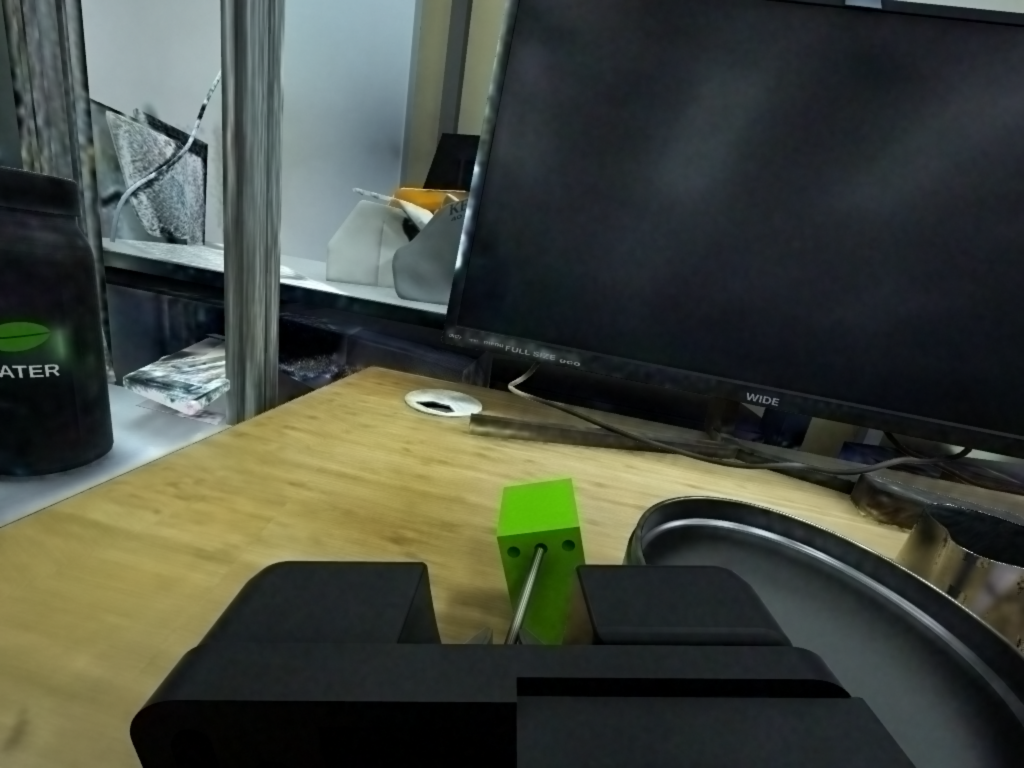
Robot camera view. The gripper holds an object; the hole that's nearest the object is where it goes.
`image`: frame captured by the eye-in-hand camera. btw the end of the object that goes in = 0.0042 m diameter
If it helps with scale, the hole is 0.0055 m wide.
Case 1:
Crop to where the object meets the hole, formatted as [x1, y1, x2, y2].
[490, 530, 590, 630]
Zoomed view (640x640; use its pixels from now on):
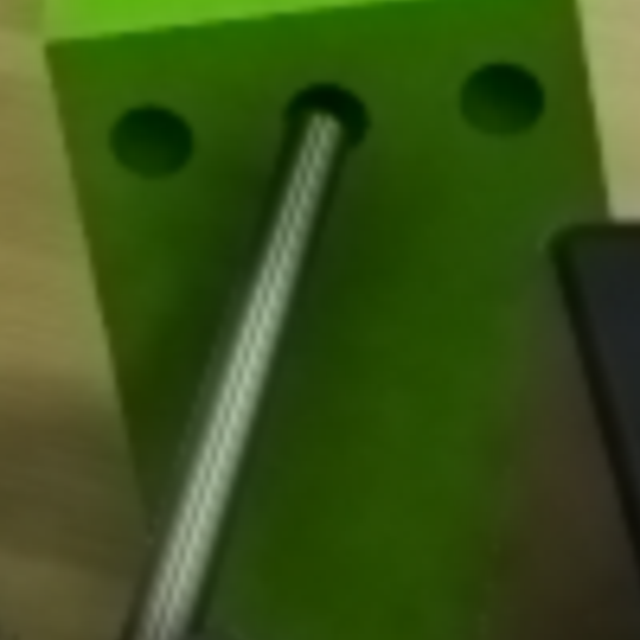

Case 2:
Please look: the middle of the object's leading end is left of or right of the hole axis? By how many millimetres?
0.3 mm left

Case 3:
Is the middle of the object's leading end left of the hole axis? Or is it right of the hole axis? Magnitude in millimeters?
0.3 mm left

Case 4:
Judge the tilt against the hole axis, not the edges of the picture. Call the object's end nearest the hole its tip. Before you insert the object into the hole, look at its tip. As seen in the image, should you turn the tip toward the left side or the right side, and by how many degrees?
The left side, 16 degrees

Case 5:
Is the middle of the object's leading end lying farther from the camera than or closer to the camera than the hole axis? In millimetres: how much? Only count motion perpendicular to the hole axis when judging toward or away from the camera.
0.3 mm closer

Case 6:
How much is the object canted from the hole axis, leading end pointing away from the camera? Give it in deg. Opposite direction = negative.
-17

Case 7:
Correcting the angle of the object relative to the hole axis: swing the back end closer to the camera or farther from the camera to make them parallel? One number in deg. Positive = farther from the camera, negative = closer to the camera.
-17
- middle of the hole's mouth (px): x=325, y=121
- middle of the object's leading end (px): x=321, y=123
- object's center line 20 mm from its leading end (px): x=232, y=404
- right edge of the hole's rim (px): x=369, y=121
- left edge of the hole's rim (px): x=282, y=120
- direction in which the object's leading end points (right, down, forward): [0.32, -0.51, 0.80]

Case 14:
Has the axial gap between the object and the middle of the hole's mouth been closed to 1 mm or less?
yes
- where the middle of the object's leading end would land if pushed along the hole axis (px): x=321, y=116
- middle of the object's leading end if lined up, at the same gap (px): x=325, y=127
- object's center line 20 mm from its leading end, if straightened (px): x=325, y=345
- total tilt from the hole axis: 23°
